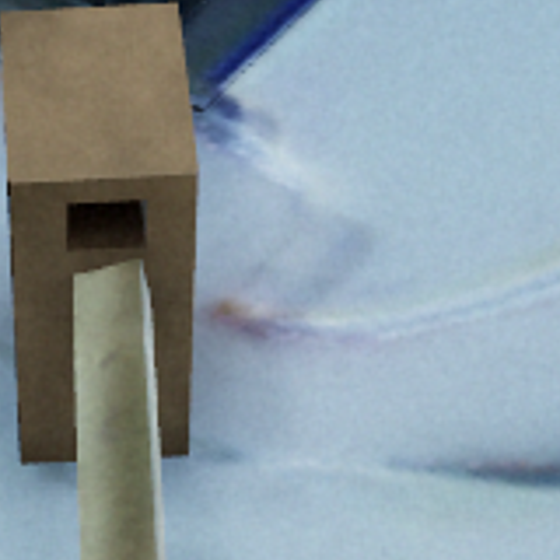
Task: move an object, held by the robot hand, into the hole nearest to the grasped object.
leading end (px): [111, 286]
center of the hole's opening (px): [107, 225]
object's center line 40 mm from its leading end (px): [121, 496]
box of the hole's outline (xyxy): [65, 199, 148, 251]
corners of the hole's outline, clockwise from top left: [65, 204], [148, 199], [147, 246], [66, 251]
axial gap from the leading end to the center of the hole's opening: 9 mm
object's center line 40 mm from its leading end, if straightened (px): [132, 519]
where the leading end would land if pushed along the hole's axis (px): [107, 240]
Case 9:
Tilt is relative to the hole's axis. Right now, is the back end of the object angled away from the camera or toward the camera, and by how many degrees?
Toward the camera, 5 degrees
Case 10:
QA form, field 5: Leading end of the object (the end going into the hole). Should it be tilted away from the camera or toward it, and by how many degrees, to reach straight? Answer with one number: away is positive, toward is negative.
-5°
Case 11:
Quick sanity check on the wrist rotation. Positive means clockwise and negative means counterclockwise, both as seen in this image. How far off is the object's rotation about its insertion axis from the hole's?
-15°
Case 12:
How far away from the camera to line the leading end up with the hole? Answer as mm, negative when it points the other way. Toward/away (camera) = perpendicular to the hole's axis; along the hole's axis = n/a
-2
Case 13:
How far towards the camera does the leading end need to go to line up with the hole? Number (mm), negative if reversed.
2
